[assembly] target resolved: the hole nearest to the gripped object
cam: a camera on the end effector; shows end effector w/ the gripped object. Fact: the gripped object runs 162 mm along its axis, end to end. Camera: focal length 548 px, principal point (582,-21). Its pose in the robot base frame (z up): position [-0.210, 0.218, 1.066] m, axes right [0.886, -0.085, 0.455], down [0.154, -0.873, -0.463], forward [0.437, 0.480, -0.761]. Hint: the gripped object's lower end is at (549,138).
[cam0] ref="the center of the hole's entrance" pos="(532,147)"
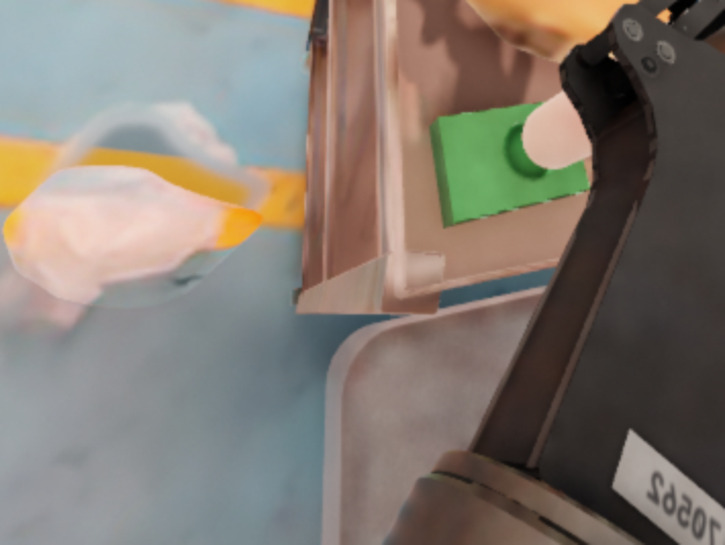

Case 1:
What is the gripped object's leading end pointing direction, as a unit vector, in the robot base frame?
[-0.07, -0.03, -1.00]

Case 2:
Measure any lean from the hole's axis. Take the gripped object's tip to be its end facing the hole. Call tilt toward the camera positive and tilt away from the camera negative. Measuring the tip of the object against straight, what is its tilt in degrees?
+5°

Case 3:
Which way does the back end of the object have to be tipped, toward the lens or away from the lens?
Toward the lens

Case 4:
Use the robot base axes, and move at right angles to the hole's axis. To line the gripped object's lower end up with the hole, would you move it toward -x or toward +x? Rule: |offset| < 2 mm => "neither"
+x

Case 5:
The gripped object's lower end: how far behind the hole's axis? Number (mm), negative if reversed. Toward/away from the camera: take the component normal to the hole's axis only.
-10.8

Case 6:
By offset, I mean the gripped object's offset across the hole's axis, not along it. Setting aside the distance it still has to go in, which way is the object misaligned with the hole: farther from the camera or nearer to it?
Nearer

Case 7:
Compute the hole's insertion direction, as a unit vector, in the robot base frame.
[0.00, 0.00, -1.00]

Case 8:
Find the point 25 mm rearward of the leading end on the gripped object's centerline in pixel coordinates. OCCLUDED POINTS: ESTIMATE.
(573,124)

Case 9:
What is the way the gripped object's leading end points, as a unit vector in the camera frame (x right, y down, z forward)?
[-0.52, 0.47, 0.71]

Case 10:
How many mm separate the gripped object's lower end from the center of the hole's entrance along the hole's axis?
Can't tell exactly from this far: about 29 to 65 mm. A closer look would help.

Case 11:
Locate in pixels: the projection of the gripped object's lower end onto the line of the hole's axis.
(564,128)

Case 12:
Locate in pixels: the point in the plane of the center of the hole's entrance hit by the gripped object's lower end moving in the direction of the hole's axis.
(518,156)
